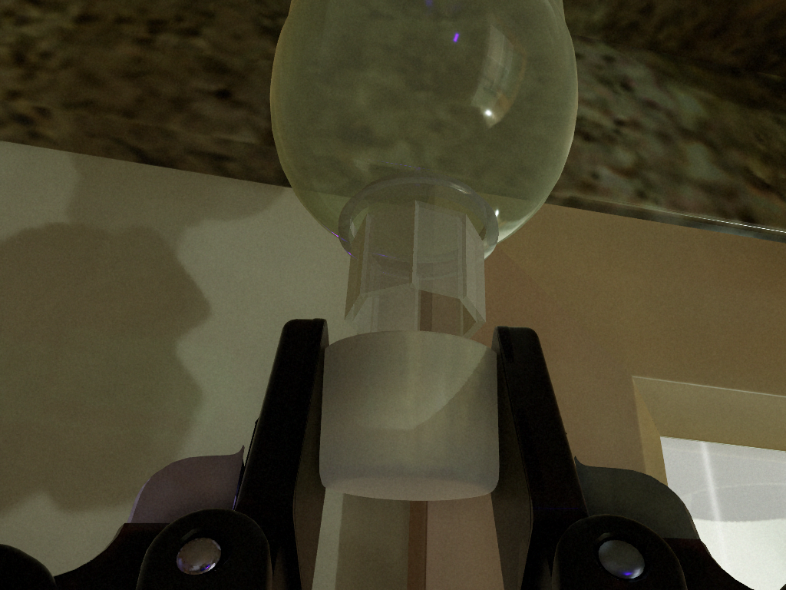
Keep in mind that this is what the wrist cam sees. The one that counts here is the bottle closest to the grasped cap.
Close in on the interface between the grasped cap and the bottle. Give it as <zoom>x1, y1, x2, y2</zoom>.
<zoom>240, 210, 620, 590</zoom>
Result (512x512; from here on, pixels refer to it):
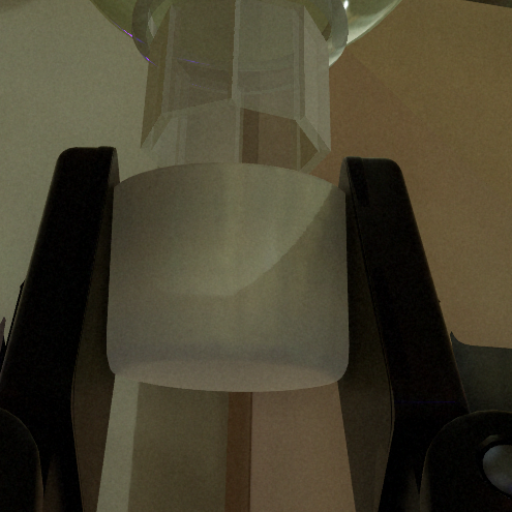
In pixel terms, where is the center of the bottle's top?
[234, 150]
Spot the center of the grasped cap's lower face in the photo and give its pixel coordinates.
[229, 205]
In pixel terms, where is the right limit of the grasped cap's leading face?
[351, 209]
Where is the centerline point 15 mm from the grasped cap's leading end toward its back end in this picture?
[225, 336]
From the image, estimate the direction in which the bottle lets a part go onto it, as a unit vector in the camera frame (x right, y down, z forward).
[0.05, -0.85, 0.53]
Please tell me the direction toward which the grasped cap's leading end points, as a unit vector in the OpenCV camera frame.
[0.04, -0.91, 0.41]
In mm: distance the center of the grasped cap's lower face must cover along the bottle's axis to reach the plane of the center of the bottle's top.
7.4 mm
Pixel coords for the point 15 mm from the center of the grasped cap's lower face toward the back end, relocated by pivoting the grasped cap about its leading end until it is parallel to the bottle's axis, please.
[224, 331]
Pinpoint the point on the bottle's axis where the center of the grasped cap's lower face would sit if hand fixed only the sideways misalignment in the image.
[232, 205]
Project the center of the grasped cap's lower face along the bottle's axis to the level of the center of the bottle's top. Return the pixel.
[231, 149]
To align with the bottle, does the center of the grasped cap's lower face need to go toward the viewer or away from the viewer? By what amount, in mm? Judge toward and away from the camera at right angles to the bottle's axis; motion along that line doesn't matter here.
Away, 0.1 mm
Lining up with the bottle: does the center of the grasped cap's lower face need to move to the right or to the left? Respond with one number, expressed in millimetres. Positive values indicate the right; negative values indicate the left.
0.4
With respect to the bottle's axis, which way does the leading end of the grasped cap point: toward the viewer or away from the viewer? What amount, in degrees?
Toward, 8 degrees
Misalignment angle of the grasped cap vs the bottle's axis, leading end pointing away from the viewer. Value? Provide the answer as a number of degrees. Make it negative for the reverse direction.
-8
